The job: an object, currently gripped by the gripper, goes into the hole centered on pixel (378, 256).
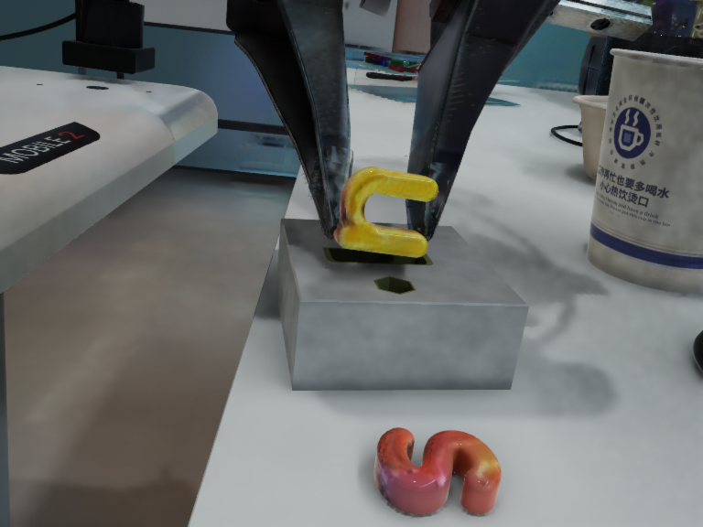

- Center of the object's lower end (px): (378, 251)
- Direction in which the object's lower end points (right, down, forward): [-0.17, 0.96, 0.22]
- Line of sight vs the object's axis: 79°
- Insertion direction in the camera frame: [-0.10, 0.93, 0.36]

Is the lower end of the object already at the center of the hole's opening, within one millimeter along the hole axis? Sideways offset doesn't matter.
No
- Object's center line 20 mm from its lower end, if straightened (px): (388, 176)
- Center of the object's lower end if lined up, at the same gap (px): (380, 234)

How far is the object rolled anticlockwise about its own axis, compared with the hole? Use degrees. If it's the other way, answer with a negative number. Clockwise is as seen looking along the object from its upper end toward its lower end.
-1

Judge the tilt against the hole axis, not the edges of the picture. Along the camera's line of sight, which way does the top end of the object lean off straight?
Away from the camera

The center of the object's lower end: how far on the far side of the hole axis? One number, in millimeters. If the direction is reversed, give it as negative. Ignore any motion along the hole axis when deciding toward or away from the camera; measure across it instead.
-14.7

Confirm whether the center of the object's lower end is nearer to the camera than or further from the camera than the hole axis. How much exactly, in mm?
Nearer, 14.7 mm

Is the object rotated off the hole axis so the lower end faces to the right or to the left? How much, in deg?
Left, 3°

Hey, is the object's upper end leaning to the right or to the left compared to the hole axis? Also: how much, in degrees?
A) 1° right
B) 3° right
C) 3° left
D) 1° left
B
